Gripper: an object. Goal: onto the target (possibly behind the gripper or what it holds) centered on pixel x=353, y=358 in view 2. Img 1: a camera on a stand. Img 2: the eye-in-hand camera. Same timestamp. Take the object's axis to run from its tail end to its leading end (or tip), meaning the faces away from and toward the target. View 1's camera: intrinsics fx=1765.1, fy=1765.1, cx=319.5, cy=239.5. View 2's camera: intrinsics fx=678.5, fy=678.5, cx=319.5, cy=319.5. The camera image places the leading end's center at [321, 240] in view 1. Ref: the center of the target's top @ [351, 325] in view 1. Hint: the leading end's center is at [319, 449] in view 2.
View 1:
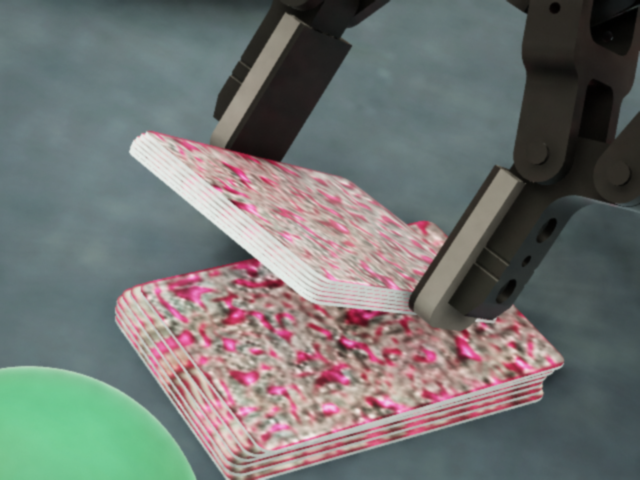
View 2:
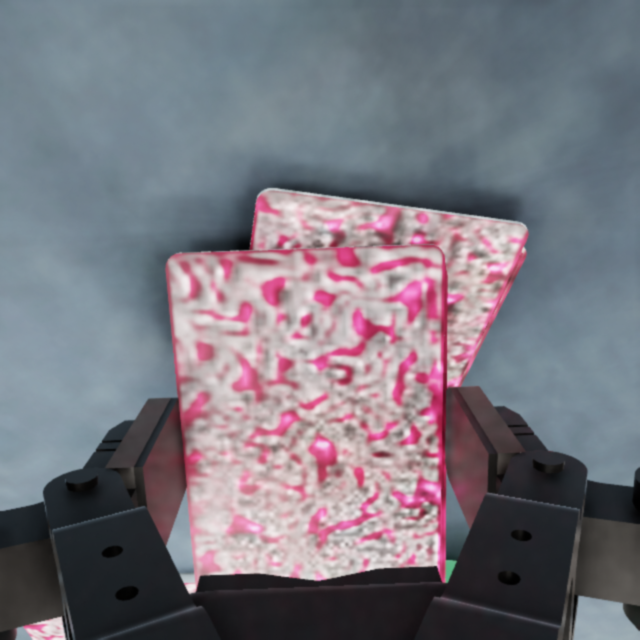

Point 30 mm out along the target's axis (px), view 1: [381, 225]
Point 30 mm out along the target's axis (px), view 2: [363, 457]
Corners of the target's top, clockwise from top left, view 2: [257, 185], [537, 226], [417, 472], [218, 455]
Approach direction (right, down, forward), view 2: [-0.03, -0.68, 0.73]
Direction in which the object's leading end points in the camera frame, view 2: [-0.02, -0.27, 0.96]
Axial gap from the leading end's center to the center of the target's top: 21.9 mm
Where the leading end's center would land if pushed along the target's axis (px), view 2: [316, 380]
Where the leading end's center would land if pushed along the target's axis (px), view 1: [301, 313]
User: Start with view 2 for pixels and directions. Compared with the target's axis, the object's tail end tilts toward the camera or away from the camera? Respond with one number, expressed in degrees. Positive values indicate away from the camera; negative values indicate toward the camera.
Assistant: -27
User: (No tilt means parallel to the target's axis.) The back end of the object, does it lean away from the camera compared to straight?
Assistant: No
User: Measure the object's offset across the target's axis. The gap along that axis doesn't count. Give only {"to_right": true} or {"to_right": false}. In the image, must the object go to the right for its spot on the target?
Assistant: {"to_right": true}
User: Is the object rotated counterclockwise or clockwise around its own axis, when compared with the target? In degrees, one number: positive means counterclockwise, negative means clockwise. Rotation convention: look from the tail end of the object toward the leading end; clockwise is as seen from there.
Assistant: 13
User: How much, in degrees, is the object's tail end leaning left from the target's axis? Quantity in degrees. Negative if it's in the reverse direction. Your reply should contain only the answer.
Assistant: -1
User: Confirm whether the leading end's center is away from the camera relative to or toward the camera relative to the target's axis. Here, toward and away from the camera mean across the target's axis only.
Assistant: Away
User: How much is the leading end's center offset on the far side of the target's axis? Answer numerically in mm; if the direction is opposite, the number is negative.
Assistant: 7.2
